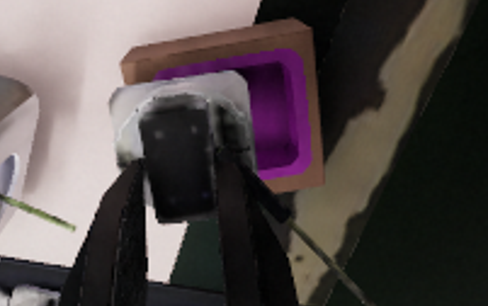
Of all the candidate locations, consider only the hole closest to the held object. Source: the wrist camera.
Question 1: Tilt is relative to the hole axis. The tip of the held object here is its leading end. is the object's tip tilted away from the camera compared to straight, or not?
yes
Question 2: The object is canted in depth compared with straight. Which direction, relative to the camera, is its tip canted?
Away from the camera
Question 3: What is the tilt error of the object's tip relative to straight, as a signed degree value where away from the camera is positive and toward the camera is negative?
+7°
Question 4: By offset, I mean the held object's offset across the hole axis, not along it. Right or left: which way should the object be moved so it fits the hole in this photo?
right
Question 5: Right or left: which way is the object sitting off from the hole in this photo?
left
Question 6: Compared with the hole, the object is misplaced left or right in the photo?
Left
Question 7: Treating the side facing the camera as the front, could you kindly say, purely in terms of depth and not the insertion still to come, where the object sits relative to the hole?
In front of it
